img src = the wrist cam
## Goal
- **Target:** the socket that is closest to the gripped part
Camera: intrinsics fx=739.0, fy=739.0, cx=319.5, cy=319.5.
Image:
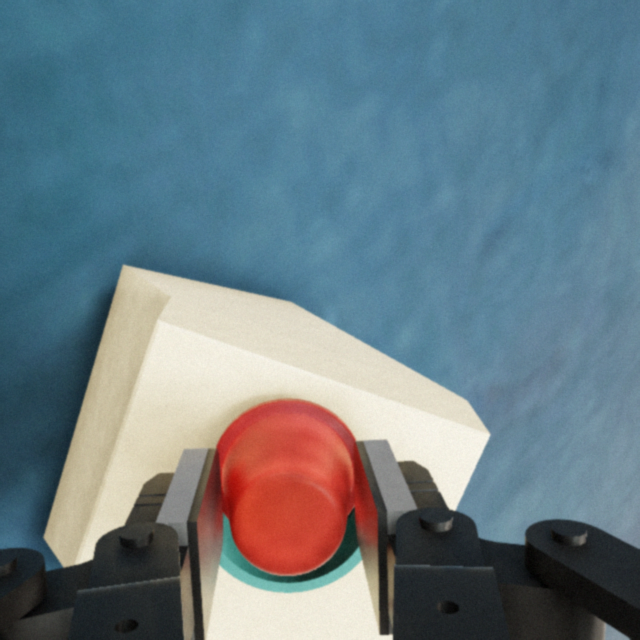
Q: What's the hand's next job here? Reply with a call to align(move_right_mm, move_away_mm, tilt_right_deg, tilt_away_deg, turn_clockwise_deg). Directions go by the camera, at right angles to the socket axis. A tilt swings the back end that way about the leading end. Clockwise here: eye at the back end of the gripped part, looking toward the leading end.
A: align(0.3, 13.1, 0, 3, 0)
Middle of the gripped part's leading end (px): [287, 470]
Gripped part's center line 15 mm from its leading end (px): [288, 499]
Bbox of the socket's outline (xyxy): [208, 437, 370, 583]
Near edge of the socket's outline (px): [287, 437]
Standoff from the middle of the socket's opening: 4.7 mm
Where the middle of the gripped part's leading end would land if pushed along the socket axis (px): [287, 461]
